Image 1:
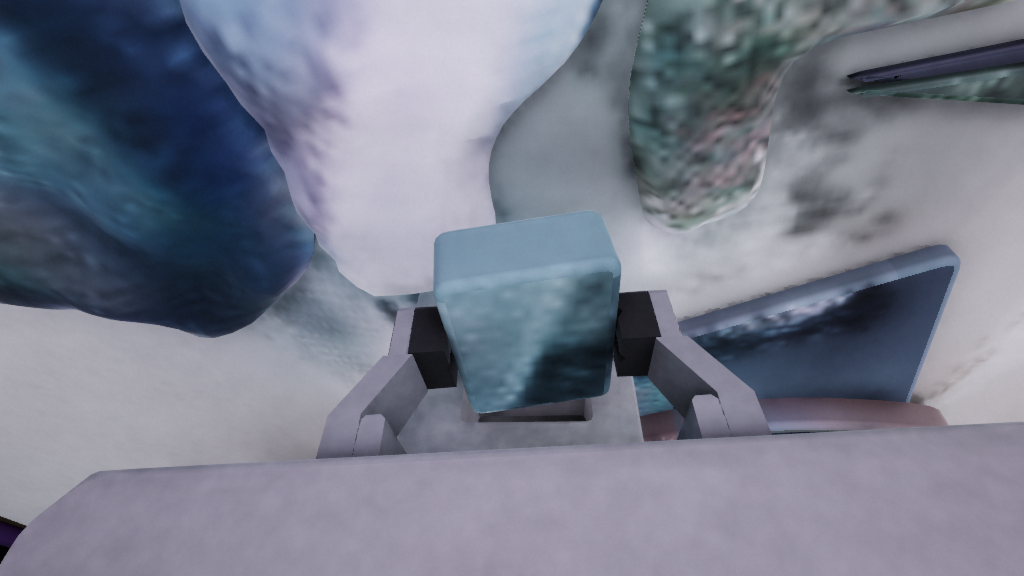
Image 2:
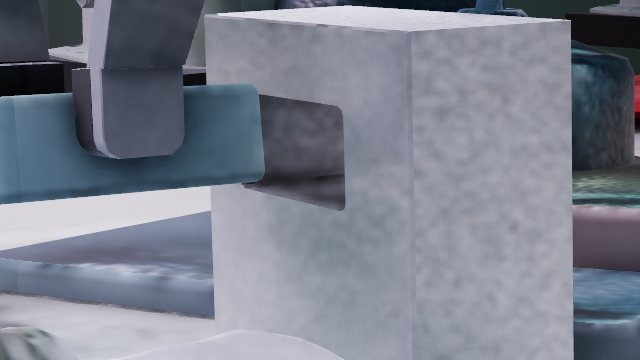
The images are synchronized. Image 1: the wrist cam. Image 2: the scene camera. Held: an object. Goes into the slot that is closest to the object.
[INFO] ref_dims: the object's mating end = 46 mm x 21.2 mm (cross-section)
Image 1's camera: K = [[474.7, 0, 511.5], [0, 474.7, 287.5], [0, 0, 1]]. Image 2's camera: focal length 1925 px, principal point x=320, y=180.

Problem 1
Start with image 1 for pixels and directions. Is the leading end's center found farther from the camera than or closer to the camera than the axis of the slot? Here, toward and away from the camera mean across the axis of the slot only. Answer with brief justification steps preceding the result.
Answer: Image 1: leading end at x=537, y=379, slot at x=525, y=393
Image 2: leading end at x=218, y=135, slot at x=289, y=149
Let g be the gap along the axis, d the offset away from image 1's camera, and s the offset to the right in image 1
s ≈ 4.5 mm
In image 1 it looks 4.1 mm out along the axis: 0.52 g + 0.85 d - 0.02 s = 4.1
In image 2 it looks 15.5 mm out along the axis: 0.87 g + 0.03 d + 0.49 s = 15.5
Solving: g = 15.4 mm, d = -4.5 mm
=> closer

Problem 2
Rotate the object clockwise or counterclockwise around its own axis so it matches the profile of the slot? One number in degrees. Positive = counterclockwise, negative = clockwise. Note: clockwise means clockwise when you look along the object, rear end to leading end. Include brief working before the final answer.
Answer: Across its leading end, its midline runs from x=474, y=389 to x=600, y=370
Matched to the slot, that would run from x=474, y=381 to x=601, y=377
So it's rolled about 8° counterclockwise
=> -8

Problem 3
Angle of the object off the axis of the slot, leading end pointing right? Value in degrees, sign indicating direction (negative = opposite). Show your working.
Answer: Leading end at x=537, y=379
50 mm back along its center line: x=523, y=279
If it were straight, that would be at x=528, y=276
The difference has a component of 4.9 px left
At about 3.77 px/mm, that's 4.9 / 3.77 = 1.3 mm
Its rear end leans asin(1.3 / 50) = 1° that way, so its leading end points right
=> 1

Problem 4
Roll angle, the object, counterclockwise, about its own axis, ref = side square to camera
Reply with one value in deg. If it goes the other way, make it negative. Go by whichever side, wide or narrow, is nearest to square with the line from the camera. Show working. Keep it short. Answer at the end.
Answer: Across its leading end, its midline runs from x=474, y=389 to x=600, y=370
Square to the camera, that would run from x=474, y=387 to x=600, y=371
So it's rolled about 1° counterclockwise
=> 1

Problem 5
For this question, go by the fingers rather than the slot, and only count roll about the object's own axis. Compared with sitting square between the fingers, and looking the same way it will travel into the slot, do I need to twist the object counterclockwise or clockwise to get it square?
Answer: clockwise

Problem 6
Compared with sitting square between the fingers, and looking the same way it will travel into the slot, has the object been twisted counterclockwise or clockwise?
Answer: counterclockwise

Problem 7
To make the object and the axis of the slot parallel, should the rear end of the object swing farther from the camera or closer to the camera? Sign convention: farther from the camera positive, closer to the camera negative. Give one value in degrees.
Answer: 1

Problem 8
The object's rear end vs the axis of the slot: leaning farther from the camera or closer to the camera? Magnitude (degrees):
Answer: closer, 1 degree
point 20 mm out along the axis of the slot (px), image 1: x=522, y=362
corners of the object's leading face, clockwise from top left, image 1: x=473, y=363, x=593, y=346, x=607, y=397, x=475, y=416
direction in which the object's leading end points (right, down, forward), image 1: [0.11, 0.67, 0.73]
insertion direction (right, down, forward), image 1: [0.09, 0.69, 0.72]
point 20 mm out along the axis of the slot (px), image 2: x=210, y=157
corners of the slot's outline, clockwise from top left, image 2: x=237, y=90, x=343, y=106, x=345, y=212, x=240, y=187
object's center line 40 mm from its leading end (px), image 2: x=53, y=147
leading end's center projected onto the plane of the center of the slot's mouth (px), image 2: x=277, y=129
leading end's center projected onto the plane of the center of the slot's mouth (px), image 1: x=539, y=403
